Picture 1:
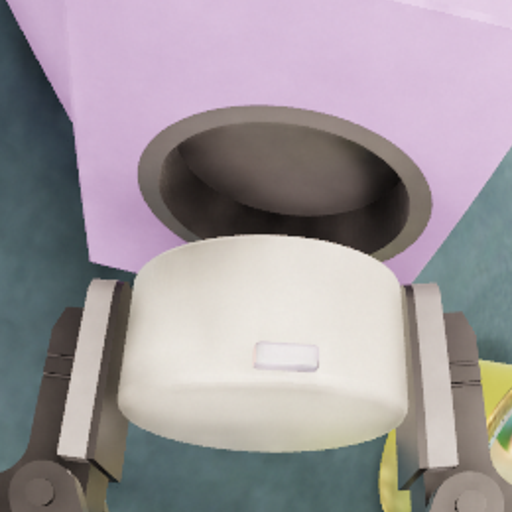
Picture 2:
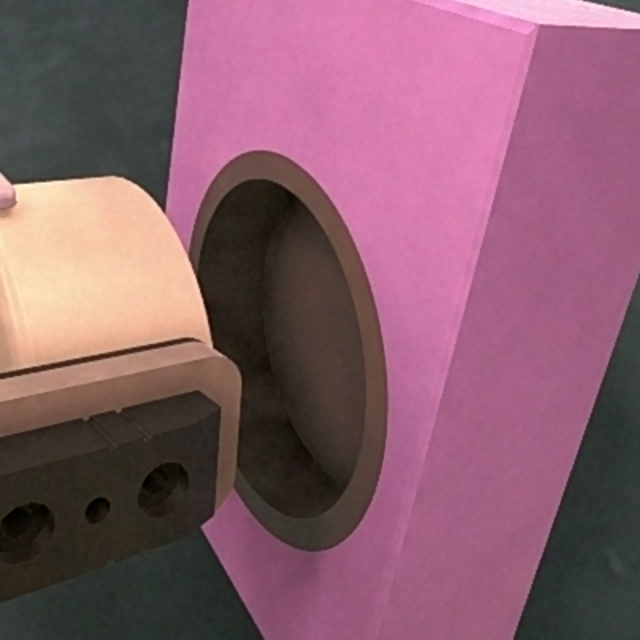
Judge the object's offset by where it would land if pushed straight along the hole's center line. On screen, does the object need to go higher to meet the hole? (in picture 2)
No
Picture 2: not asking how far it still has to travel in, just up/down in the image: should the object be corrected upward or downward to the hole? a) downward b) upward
a
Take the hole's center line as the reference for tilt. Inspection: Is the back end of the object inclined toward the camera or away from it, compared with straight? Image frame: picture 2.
The back end is inclined 5.8° toward the camera.
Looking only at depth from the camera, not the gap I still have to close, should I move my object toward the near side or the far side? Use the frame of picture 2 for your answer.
Toward the far side.
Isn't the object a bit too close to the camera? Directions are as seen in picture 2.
Yes
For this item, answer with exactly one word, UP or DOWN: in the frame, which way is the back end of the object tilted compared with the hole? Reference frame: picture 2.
DOWN
